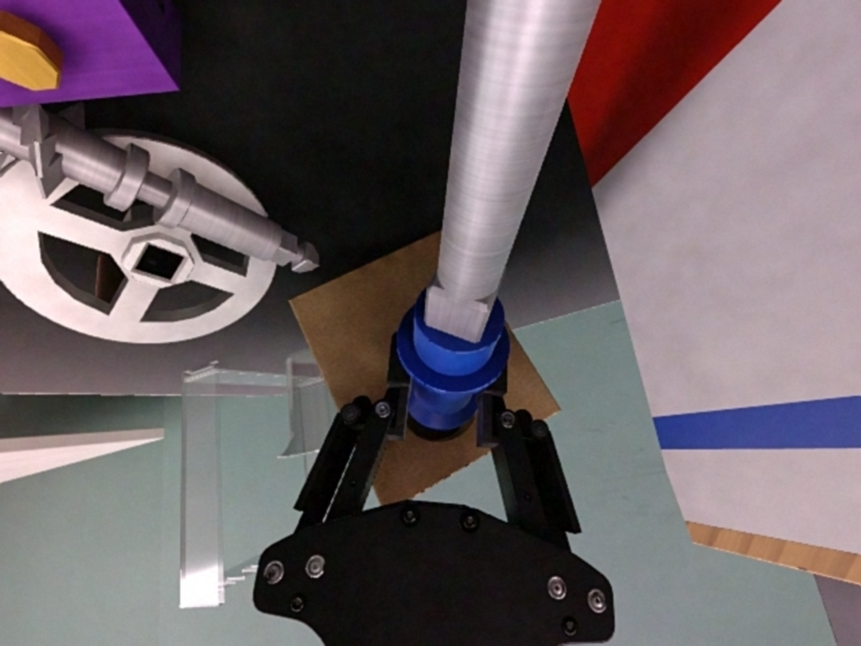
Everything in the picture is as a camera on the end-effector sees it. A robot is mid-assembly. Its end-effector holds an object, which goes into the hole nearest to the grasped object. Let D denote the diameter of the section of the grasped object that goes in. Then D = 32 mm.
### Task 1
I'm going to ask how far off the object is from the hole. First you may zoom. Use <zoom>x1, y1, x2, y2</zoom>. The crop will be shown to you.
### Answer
<zoom>240, 150, 690, 600</zoom>
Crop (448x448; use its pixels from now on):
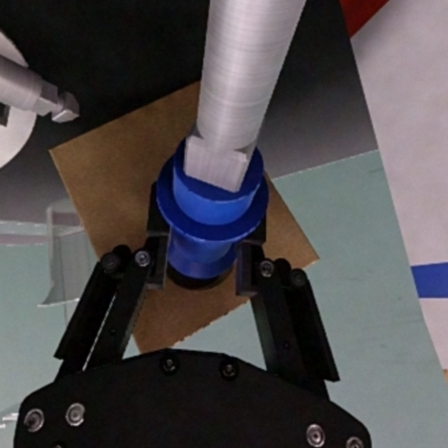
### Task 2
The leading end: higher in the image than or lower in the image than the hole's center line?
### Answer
higher
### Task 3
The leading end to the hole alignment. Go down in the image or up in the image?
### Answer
down
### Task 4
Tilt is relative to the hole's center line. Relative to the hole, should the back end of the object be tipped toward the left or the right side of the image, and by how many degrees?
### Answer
Toward the left side, 2 degrees
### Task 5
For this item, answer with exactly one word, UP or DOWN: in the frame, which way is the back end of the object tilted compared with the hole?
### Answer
UP
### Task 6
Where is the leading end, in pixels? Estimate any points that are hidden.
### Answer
(200, 239)
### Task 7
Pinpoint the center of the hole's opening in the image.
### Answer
(197, 247)
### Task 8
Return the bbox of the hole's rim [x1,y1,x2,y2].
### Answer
[156, 207, 238, 290]
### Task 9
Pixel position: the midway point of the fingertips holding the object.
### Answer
(207, 197)
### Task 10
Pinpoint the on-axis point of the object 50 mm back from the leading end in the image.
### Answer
(214, 180)
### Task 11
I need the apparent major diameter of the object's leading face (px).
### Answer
78 px
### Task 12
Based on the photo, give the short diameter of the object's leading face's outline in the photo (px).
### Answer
73 px
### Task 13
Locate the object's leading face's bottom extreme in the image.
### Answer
(202, 278)
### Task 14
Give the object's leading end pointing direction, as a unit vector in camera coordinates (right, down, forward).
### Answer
[-0.05, 0.51, 0.86]
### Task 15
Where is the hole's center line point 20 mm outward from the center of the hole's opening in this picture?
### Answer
(199, 242)
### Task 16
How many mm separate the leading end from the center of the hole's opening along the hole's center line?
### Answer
Can't tell exactly when looking along the axis: about 0 to 13 mm. A side view would settle it.
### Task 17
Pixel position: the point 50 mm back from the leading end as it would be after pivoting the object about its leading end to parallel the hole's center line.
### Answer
(210, 219)
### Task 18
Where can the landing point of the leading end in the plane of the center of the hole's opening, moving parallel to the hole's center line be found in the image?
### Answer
(199, 241)
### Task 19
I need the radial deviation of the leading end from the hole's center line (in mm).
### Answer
2.8 mm
